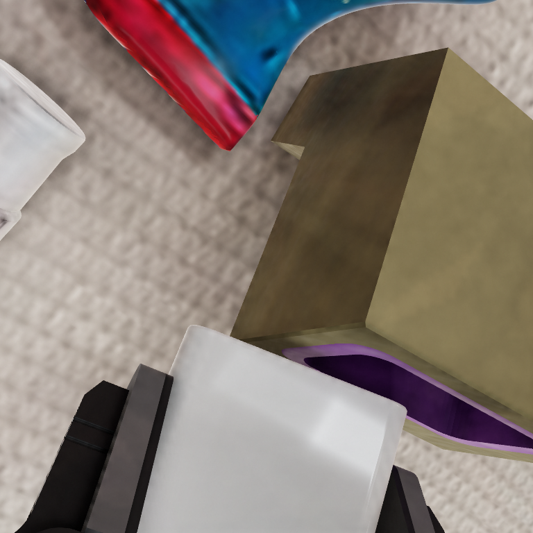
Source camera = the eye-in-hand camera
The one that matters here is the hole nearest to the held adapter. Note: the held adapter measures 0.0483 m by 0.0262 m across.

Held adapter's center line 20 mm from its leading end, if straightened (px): (259, 461)

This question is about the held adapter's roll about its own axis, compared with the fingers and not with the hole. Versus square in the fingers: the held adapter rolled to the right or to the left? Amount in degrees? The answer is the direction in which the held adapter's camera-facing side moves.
9° left
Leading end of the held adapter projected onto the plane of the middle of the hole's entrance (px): (295, 357)
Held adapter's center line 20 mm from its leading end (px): (259, 462)

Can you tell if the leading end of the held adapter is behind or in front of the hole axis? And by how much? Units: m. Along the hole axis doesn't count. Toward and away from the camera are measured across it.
0.0037 m in front
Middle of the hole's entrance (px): (421, 403)

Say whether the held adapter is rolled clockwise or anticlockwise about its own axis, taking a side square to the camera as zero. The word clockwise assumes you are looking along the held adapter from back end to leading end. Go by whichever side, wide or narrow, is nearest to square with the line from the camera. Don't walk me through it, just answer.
Clockwise
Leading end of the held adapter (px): (290, 370)

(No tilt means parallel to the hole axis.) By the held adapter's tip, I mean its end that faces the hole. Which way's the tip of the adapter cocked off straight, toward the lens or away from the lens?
Toward

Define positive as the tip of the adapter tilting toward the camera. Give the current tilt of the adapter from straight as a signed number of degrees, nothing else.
3

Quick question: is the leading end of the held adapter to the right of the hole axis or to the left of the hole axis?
Left

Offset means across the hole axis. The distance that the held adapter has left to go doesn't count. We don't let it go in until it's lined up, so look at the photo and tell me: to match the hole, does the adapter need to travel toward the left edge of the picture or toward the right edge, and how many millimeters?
Toward the right edge, 28.5 mm

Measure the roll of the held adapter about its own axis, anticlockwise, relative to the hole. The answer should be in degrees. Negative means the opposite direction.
+18
